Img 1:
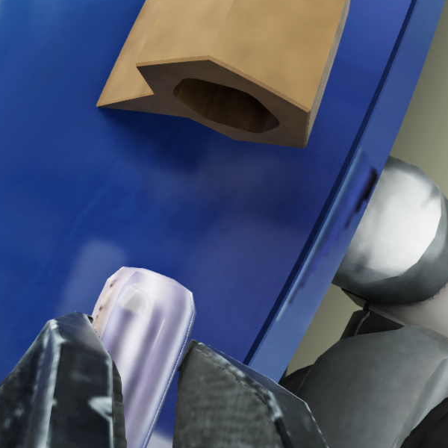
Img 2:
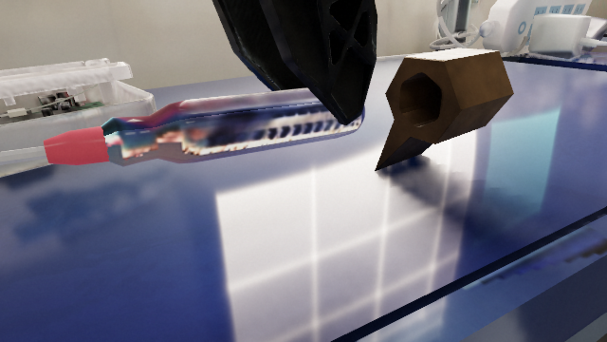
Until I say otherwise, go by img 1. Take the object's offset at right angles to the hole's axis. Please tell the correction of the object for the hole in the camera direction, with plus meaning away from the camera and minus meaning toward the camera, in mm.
+3 mm
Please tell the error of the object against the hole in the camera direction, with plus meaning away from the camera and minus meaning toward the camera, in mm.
-3 mm
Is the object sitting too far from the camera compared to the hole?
No
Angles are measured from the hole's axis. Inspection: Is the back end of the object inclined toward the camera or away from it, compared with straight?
The back end is inclined 4° toward the camera.
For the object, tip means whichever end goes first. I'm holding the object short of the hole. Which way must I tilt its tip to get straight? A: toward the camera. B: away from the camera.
A
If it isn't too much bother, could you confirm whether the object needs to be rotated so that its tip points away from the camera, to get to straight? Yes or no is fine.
No
